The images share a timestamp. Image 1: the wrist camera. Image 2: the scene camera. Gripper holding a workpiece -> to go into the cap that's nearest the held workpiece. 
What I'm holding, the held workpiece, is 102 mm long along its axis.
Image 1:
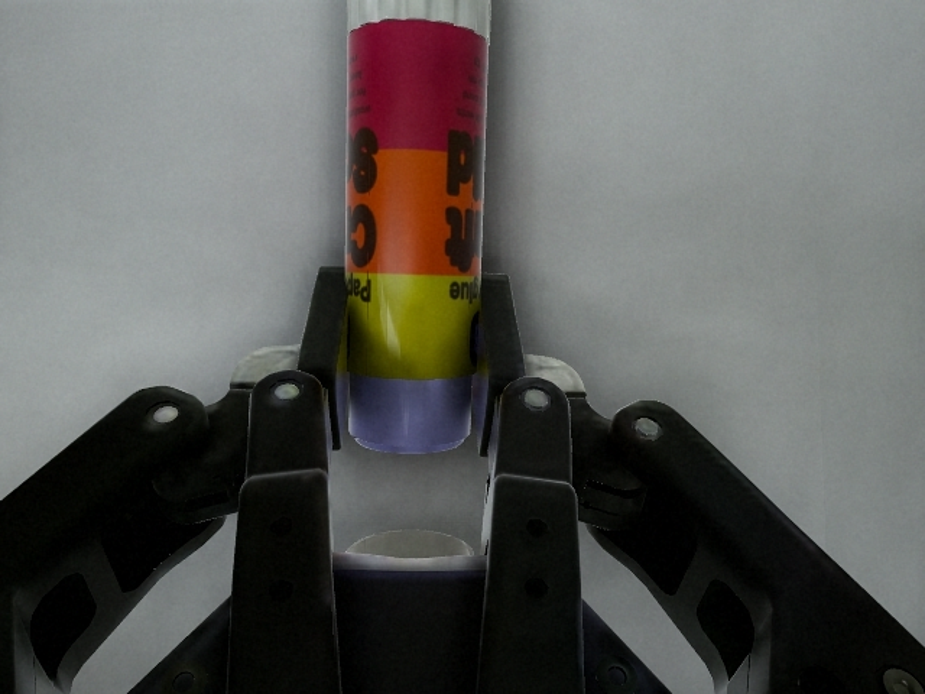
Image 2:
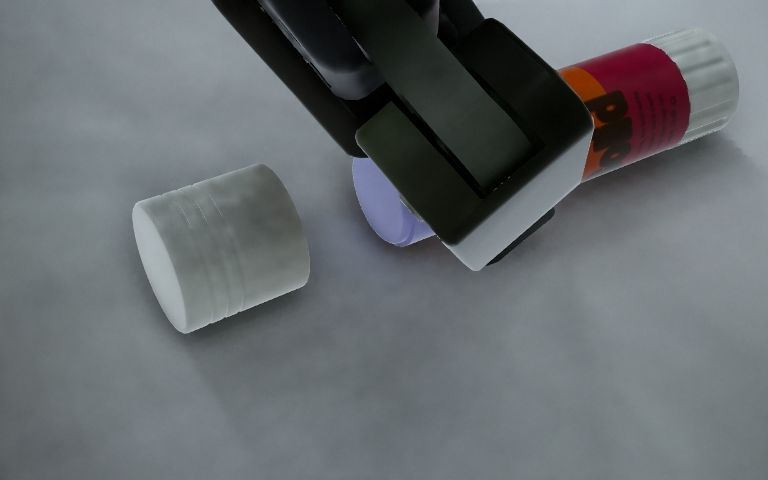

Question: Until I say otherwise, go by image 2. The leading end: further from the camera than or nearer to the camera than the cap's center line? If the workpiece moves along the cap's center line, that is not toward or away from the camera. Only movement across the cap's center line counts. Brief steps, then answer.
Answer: Image 2: leading end at [376, 195], cap at [278, 225]
Image 1: leading end at [409, 439], cap at [409, 553]
Let g be the gap along the axis, d the offset away from image 2's camera, and s the offset downward in image 2
s ≈ 1.2 mm
In image 2 it looks 23.7 mm out along the axis: 0.95 g - 0.32 d = 23.7
In image 1 it looks -0.1 mm across the axis (right is positive): -0.66 d + 0.75 s = -0.1
Solving: g = 25.5 mm, d = 1.5 mm
=> Further

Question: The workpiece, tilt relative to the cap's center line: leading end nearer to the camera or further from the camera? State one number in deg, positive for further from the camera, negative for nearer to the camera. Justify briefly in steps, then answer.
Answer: Leading end at [376, 195]
50 mm back along its center line: [547, 134]
If it were straight, that would be at [545, 133]
The difference has a component of 1.7 px nearer to the camera
At about 2.29 px/mm, that's 1.7 / 2.29 = 0.7 mm
Its rear end leans asin(0.7 / 50) = 1° that way, so its leading end points further from the camera
=> 1
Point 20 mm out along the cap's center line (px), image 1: [410, 466]
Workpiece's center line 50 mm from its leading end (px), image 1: [414, 211]
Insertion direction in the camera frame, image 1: [-0.02, 0.99, 0.11]
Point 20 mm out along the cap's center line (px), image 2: [356, 197]
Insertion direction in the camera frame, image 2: [-0.85, 0.33, -0.41]
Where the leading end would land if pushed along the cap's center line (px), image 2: [278, 231]
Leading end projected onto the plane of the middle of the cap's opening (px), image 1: [408, 550]
